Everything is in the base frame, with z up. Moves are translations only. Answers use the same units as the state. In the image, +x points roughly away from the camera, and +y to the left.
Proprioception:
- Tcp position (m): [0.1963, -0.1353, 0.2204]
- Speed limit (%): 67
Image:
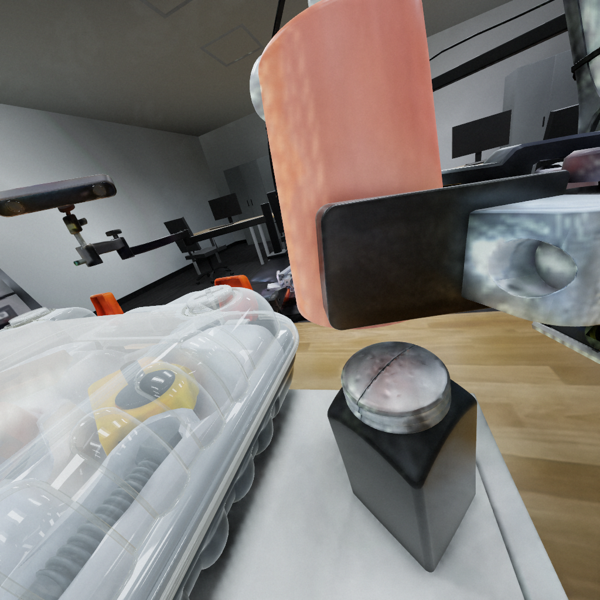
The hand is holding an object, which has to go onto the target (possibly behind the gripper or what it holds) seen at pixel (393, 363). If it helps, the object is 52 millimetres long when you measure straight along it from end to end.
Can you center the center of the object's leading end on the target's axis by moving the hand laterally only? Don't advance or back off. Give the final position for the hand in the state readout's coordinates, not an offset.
[0.1925, -0.1392, 0.2204]
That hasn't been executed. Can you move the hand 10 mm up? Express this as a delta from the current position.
[0.0000, 0.0000, 0.0100]
